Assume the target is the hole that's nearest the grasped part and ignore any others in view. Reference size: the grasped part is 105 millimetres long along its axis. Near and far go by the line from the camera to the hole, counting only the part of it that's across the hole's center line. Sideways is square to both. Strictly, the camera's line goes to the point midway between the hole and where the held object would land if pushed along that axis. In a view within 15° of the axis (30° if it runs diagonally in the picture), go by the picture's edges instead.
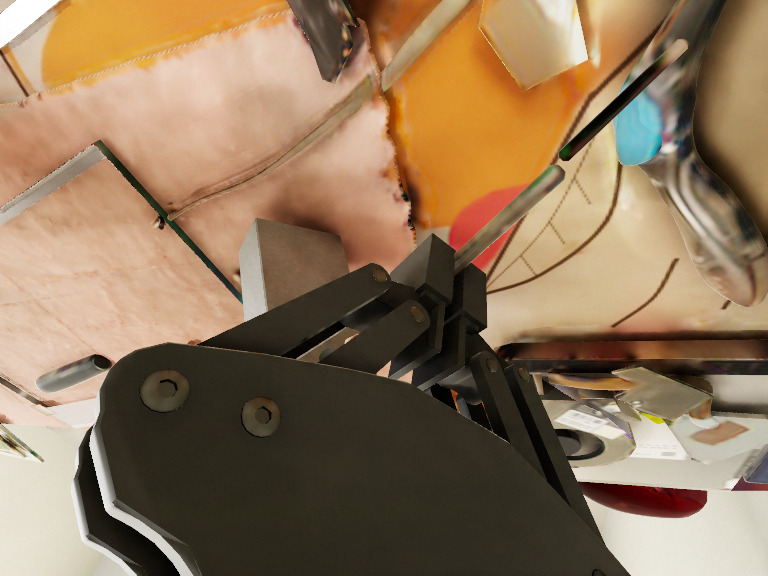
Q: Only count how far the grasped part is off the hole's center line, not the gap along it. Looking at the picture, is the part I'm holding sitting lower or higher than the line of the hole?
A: lower

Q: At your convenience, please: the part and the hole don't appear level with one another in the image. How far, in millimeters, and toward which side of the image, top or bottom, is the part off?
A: Toward the bottom, 3.0 mm

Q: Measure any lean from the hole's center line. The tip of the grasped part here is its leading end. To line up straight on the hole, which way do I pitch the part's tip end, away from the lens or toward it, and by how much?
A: Away from the lens, 7.2°

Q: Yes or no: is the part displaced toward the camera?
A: Yes

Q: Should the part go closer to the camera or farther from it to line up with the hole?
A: Farther
